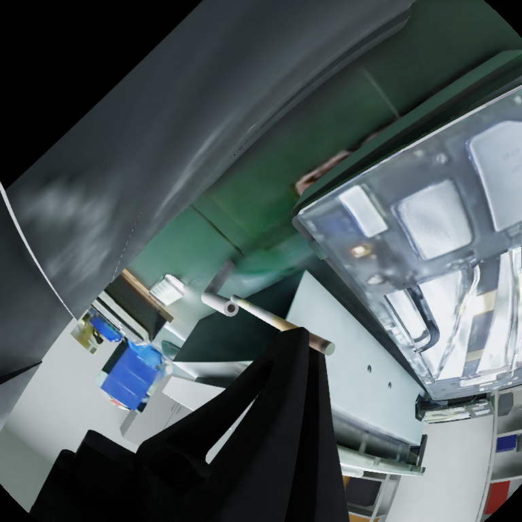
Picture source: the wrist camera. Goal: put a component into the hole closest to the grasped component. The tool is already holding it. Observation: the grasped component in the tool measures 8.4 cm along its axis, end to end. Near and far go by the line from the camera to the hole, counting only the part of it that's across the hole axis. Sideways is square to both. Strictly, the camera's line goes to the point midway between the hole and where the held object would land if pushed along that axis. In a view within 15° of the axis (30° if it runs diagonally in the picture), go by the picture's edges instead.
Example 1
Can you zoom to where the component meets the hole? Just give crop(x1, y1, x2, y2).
crop(170, 250, 270, 350)
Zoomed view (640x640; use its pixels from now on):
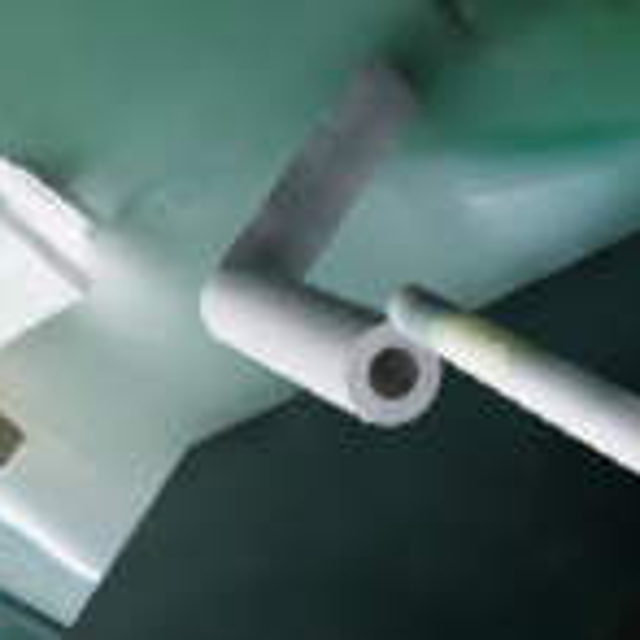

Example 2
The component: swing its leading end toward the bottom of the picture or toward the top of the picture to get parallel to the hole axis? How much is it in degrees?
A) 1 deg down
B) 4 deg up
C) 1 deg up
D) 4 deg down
D

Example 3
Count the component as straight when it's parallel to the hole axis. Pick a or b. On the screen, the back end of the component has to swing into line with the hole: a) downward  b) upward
b

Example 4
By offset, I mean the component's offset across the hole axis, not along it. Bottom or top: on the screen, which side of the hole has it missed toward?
top

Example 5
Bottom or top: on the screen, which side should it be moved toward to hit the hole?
bottom

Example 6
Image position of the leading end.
(409,307)

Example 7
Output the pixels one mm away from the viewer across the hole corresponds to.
8.9

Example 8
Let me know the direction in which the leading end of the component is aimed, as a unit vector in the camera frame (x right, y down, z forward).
[-0.48, -0.07, 0.88]

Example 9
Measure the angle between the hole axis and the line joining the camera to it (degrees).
27

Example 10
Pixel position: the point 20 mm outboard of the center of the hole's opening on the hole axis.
(486,415)

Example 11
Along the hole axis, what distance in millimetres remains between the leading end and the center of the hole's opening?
3.4 mm

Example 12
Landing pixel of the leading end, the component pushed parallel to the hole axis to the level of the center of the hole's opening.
(395,302)

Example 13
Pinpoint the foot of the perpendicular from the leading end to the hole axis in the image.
(407,380)
